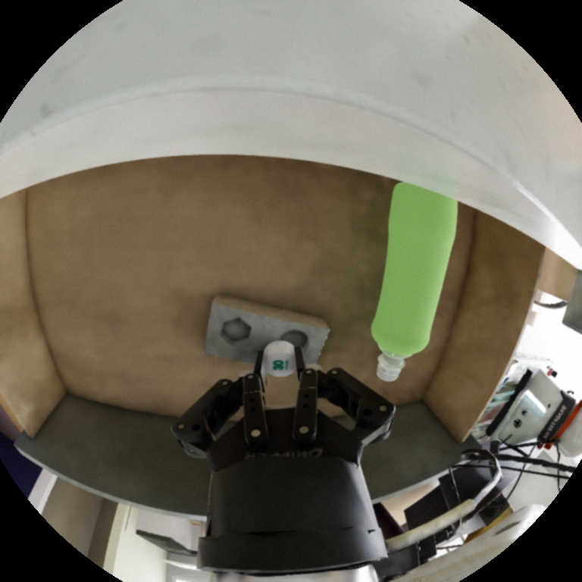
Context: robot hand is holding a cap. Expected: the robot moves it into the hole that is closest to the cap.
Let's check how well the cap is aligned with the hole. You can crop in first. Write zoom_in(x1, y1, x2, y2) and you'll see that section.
zoom_in(220, 300, 320, 400)
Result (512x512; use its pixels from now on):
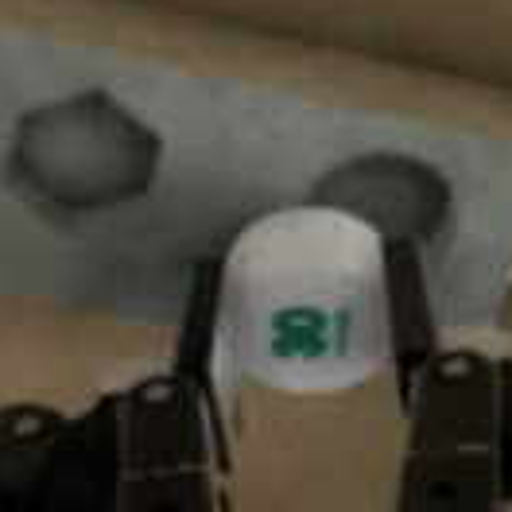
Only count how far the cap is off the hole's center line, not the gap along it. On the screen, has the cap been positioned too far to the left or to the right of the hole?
It has been positioned too far to the left.
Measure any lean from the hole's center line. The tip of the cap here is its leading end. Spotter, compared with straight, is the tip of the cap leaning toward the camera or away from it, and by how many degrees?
Toward the camera, 5.5°
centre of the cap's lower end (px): (308, 274)
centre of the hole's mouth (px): (376, 226)
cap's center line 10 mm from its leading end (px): (311, 311)
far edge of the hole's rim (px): (392, 293)
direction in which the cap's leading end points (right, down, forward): [-0.08, -0.41, 0.91]
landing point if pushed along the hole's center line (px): (303, 248)
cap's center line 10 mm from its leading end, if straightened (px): (315, 305)
